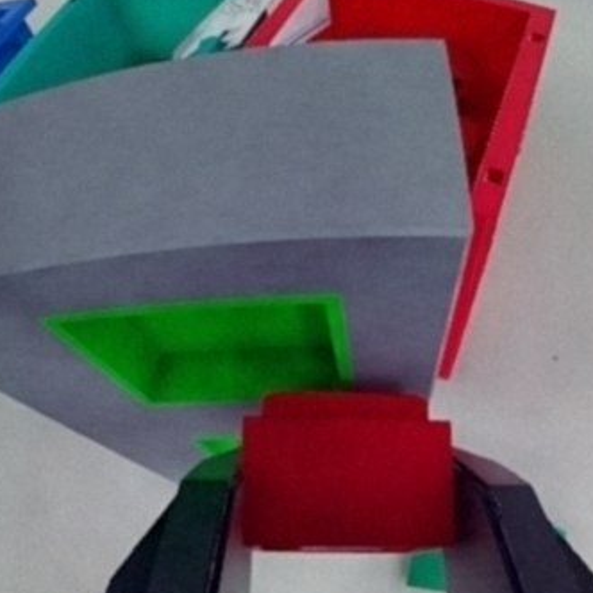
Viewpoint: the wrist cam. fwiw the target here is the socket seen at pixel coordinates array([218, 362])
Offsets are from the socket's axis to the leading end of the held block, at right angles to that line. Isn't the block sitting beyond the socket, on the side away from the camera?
Yes
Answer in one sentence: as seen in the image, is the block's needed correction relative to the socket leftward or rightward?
Its needed correction is leftward.
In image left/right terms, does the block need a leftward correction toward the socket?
Yes
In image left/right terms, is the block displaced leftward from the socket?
No
